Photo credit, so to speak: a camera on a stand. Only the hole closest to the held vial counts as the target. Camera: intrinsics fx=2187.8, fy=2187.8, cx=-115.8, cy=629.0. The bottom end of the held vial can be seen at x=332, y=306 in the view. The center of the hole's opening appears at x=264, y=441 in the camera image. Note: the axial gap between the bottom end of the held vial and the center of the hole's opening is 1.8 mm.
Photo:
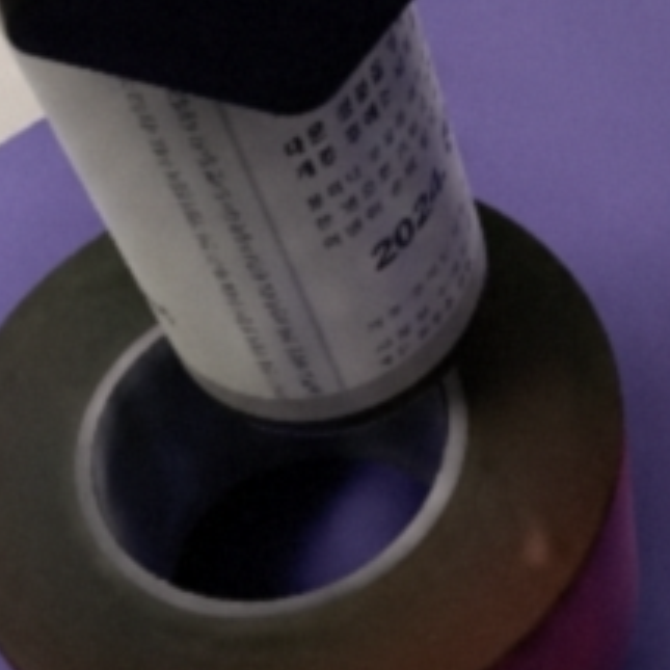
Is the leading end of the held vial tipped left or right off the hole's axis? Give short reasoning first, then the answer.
Leading end at x=332, y=306
20 mm back along its center line: x=268, y=154
If it were straight, that would be at x=281, y=141
The difference has a component of 15.8 px left
At about 14.99 px/mm, that's 15.8 / 14.99 = 1.1 mm
Its rear end leans asin(1.1 / 20) = 3° that way, so its leading end points right
So: right

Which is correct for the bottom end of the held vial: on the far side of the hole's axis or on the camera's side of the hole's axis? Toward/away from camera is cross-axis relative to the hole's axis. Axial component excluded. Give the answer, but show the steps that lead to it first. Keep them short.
Leading end at x=332, y=306, hole at x=264, y=441
Gap along the axis ≈ 1.8 mm
Pushed straight in, it lands at x=336, y=319
Its miss has a component of 89.7 px away from the camera
Scale that way ≈ 10.78 px/mm
Offset = 89.7 / 10.78 = 8.3 mm
So: far side

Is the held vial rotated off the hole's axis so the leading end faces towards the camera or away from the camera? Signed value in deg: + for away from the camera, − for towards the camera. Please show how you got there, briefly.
Leading end at x=332, y=306
20 mm back along its center line: x=268, y=154
If it were straight, that would be at x=281, y=141
The difference has a component of 7.0 px towards the camera
At about 11.2 px/mm, that's 7.0 / 11.2 = 0.6 mm
Its rear end leans asin(0.6 / 20) = 2° that way, so its leading end points away from the camera
So: 2
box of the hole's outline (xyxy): [94, 294, 443, 599]
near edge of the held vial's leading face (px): x=378, y=430
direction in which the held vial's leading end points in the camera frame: [0.39, 0.40, 0.83]
